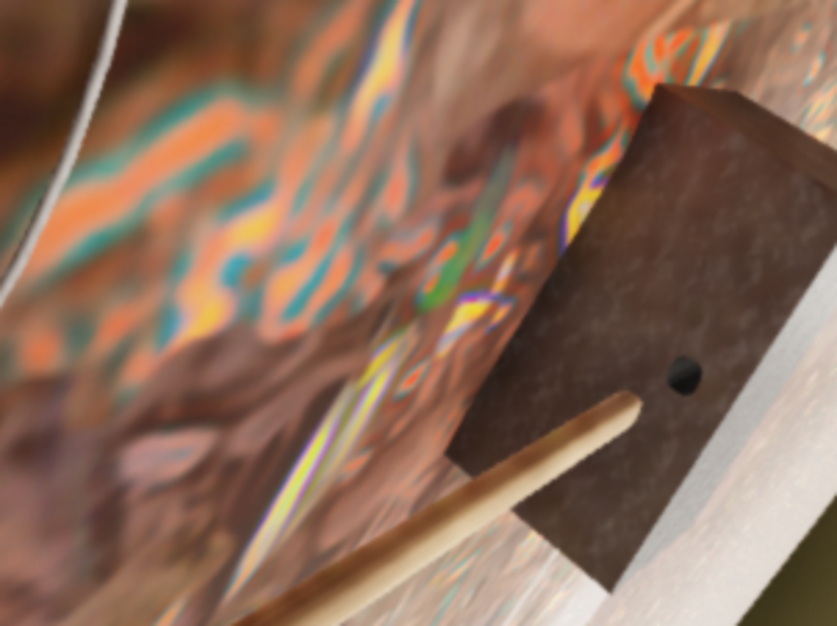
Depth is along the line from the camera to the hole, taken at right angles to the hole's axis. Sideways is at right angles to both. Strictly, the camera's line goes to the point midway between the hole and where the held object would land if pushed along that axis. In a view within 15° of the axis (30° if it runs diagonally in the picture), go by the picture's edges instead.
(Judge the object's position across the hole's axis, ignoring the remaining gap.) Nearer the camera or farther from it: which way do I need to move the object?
Nearer the camera.

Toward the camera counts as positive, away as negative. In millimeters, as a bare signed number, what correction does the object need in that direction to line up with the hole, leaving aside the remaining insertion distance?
6.3

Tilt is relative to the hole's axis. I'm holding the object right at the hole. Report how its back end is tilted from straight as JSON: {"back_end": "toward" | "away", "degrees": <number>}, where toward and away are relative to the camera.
{"back_end": "away", "degrees": 1.6}

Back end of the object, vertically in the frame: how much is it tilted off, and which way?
2.1°, down

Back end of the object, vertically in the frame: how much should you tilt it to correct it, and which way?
2.1°, up
